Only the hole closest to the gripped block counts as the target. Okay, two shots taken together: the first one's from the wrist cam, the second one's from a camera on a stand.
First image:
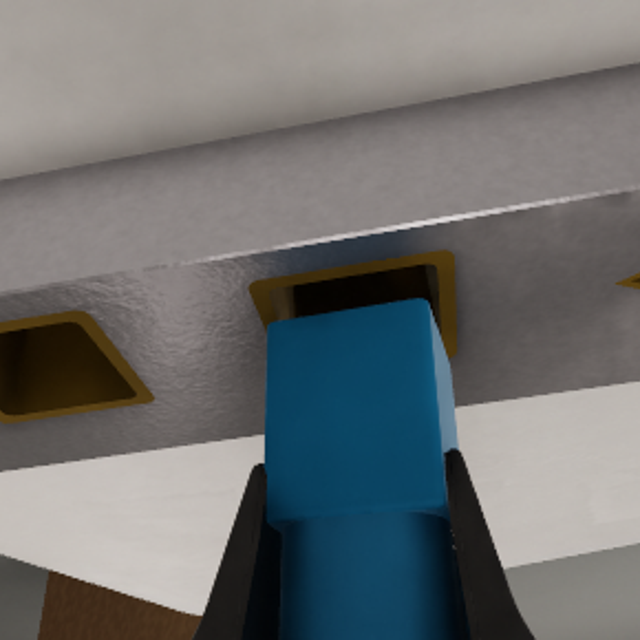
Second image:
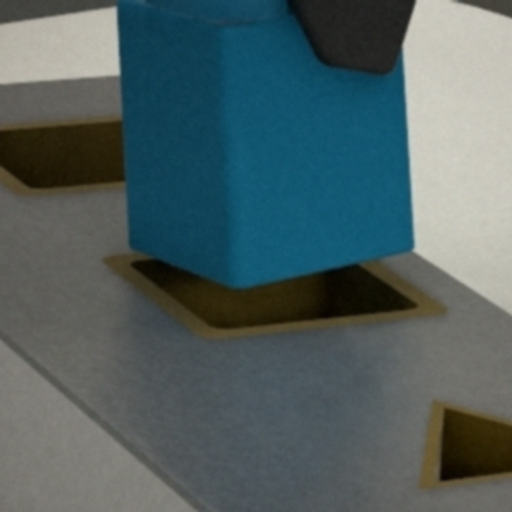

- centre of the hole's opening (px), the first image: (361, 323)
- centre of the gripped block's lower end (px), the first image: (363, 346)
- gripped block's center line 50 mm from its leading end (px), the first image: (375, 604)
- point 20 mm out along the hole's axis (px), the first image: (371, 406)
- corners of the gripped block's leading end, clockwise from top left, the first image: (263, 322), (426, 295), (451, 368), (313, 387)
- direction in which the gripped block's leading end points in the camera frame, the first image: [-0.01, -0.84, 0.54]
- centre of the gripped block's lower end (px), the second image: (270, 248)
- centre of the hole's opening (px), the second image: (272, 284)
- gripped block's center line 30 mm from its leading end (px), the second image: (259, 53)
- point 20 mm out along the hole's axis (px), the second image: (278, 157)
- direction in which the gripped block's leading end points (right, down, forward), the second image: [0.05, 0.95, 0.30]
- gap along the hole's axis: 5.7 mm
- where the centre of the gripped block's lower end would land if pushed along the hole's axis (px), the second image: (269, 284)
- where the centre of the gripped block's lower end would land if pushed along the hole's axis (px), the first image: (360, 324)

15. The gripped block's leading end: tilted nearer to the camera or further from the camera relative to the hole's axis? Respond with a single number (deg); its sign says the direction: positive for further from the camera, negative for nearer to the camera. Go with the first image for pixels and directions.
-4

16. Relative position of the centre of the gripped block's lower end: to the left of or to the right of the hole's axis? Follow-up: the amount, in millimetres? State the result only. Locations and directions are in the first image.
left, 0.2 mm

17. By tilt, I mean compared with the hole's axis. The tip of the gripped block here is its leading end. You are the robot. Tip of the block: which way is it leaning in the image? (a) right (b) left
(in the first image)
a

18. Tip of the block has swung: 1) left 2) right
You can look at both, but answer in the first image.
2

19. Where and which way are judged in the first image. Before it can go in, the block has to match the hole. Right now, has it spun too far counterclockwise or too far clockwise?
counterclockwise

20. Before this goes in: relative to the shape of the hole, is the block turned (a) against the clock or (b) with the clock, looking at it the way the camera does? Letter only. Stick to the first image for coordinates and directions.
a

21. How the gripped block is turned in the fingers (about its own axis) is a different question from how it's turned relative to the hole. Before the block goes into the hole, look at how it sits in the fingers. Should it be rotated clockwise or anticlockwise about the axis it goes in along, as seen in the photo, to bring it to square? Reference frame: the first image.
It should be rotated clockwise.

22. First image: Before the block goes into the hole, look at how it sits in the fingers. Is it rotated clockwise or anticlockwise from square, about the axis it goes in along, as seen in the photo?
It's rotated anticlockwise from square.

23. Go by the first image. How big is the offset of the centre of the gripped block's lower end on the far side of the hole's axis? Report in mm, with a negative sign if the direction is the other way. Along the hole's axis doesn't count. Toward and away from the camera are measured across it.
0.5

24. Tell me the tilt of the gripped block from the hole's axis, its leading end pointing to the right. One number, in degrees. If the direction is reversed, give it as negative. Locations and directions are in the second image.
5

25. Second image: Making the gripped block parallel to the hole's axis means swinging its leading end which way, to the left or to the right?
left

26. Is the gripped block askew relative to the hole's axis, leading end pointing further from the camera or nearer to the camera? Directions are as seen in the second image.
nearer
